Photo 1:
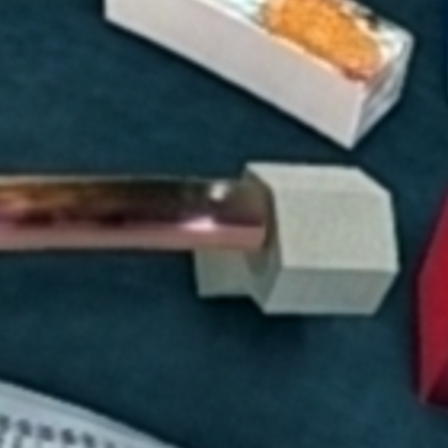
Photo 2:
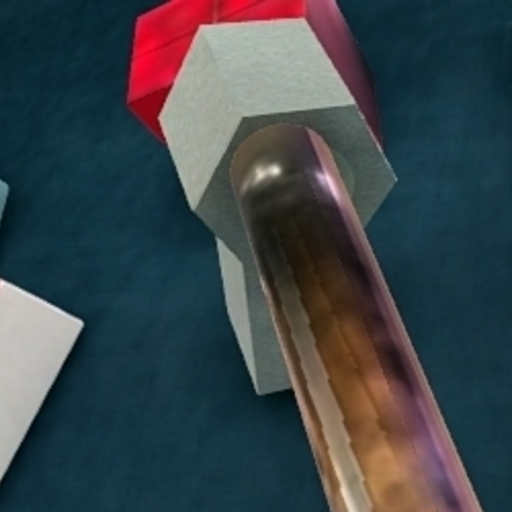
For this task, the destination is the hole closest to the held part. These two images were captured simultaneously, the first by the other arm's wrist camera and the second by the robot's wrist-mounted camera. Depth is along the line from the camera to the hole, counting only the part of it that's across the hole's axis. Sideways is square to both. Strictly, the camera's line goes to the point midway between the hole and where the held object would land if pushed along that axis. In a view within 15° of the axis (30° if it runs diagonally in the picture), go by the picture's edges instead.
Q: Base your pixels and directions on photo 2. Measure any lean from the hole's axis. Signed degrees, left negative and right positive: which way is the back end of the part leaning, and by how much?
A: -4°

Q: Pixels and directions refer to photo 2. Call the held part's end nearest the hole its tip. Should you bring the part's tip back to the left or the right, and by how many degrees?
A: The left, 4°

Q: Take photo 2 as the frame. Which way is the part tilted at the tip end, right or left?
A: Right

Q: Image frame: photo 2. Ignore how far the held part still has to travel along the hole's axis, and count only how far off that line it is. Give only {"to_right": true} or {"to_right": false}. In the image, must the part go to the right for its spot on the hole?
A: {"to_right": true}

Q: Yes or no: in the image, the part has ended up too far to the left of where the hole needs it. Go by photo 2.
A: Yes

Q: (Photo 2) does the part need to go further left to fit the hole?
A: no

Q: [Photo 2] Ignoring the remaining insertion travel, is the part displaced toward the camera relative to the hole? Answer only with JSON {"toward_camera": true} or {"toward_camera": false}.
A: {"toward_camera": true}

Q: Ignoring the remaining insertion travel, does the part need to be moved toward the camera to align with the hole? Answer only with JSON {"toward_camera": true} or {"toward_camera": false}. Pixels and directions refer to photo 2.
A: {"toward_camera": false}

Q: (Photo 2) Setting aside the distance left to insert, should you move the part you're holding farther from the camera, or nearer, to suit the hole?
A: Farther
